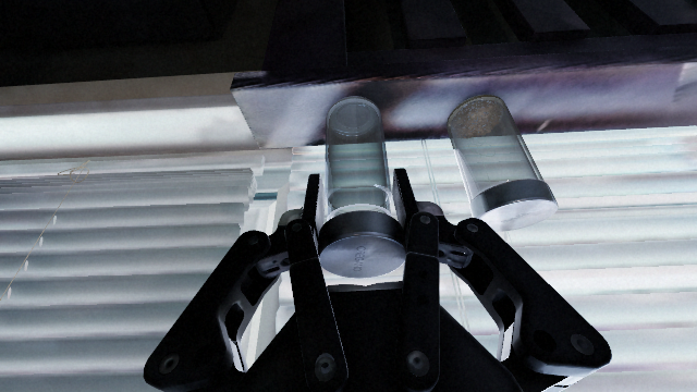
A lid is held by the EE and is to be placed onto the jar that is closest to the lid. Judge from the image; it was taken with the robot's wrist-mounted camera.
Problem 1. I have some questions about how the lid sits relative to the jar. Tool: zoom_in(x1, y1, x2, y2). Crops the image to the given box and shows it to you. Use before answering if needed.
zoom_in(290, 140, 440, 290)
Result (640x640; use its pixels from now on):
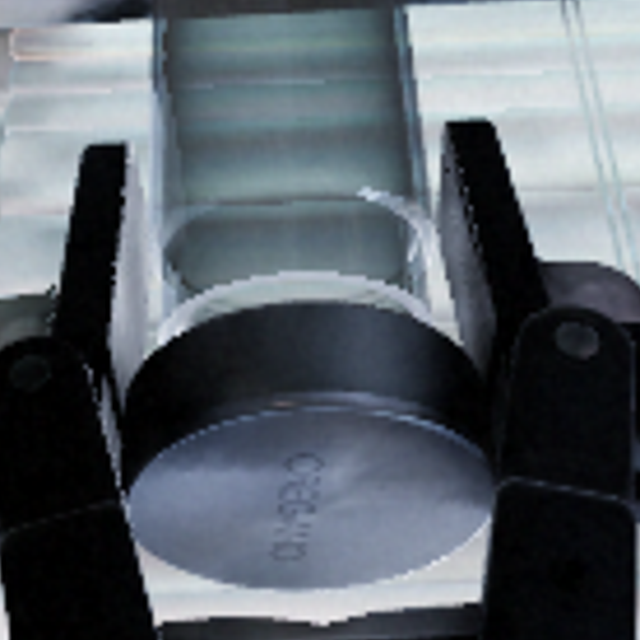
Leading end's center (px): (303, 411)
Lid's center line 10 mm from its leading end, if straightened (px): (307, 490)
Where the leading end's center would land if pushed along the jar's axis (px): (297, 296)
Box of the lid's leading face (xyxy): [123, 297, 484, 501]
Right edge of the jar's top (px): (433, 332)
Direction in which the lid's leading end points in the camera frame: [-0.02, -0.74, 0.67]
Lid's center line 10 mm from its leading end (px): (307, 483)
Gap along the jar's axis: 16.0 mm
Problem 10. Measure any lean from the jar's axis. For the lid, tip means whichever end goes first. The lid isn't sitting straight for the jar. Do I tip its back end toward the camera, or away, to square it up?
Away
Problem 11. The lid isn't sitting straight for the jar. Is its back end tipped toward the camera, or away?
Toward
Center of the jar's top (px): (296, 338)
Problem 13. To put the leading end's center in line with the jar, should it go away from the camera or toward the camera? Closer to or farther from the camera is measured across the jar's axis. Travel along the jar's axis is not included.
Away
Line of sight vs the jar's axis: 64°
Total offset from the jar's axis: 12.7 mm
